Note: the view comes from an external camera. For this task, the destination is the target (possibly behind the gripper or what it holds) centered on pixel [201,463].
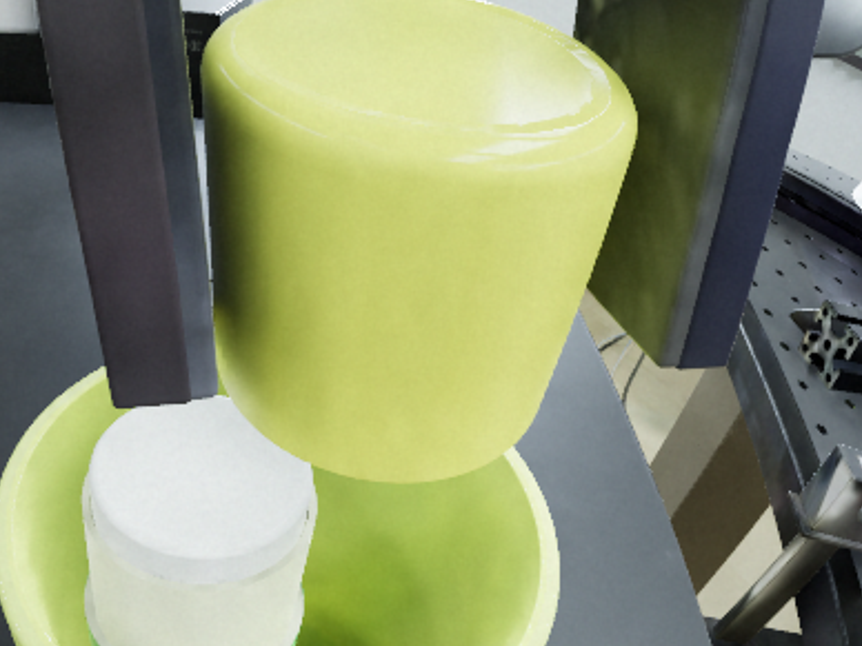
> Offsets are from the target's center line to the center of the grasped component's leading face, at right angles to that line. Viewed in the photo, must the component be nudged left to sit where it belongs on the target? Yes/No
Yes

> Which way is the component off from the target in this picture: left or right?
right

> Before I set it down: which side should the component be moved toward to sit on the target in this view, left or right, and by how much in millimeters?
Left, 16.2 millimeters

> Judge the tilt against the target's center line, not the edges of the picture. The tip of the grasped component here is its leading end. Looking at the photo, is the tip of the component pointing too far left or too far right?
It's pointing too far right.

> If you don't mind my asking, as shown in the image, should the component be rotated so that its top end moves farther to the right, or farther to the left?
Its top end should move 4° farther to the right.

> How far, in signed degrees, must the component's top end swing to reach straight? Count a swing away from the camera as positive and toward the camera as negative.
+8°

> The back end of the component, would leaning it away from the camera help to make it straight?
Yes

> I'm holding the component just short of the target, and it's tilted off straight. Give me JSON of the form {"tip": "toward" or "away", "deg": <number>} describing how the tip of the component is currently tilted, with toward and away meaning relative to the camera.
{"tip": "away", "deg": 8}
